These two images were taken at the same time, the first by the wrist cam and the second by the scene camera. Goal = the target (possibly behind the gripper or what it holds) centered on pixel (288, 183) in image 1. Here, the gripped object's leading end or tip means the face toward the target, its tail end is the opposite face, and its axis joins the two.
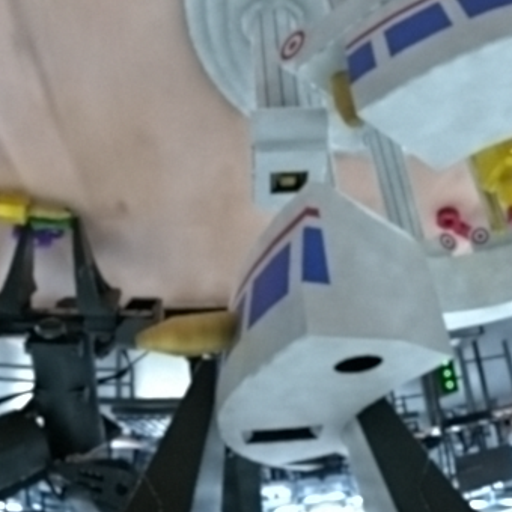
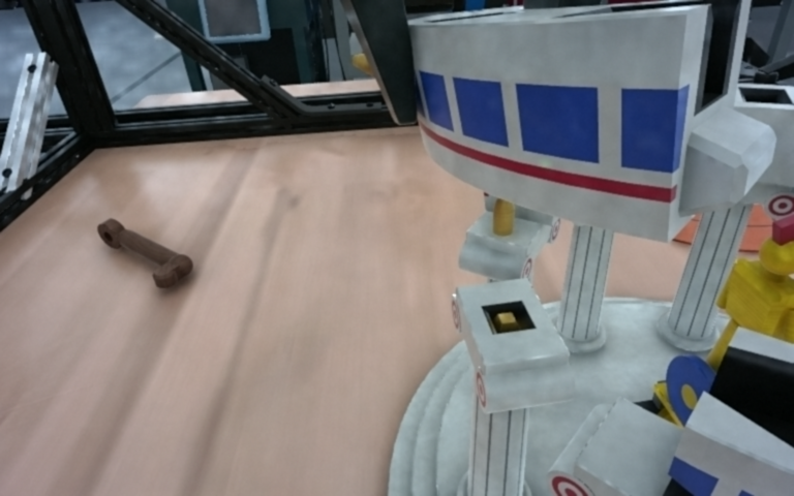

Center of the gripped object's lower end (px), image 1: [304, 330]
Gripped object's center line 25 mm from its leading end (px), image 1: [315, 422]
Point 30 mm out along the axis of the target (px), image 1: [298, 269]
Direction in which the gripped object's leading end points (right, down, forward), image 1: [-0.12, -0.78, 0.62]
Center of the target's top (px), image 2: [508, 316]
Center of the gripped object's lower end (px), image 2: [515, 148]
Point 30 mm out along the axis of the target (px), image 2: [514, 222]
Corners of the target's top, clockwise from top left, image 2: [453, 286], [527, 276], [572, 352], [483, 366]
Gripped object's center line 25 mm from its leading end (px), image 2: [514, 28]
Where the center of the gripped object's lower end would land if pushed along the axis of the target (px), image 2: [504, 312]
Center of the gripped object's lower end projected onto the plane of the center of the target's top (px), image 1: [287, 179]
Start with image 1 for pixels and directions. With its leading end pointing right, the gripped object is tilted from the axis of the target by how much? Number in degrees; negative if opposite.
0
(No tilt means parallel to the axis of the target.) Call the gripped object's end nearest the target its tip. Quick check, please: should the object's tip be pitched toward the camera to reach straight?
Yes
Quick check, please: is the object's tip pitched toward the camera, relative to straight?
No
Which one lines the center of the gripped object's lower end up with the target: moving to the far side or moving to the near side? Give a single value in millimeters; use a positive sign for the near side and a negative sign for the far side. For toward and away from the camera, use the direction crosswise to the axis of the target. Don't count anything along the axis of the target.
-1.9
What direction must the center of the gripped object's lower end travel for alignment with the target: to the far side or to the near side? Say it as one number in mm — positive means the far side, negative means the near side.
1.9
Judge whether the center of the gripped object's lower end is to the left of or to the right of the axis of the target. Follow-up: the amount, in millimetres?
Left, 0.2 mm
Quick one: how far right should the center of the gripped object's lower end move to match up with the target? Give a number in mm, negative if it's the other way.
0.2
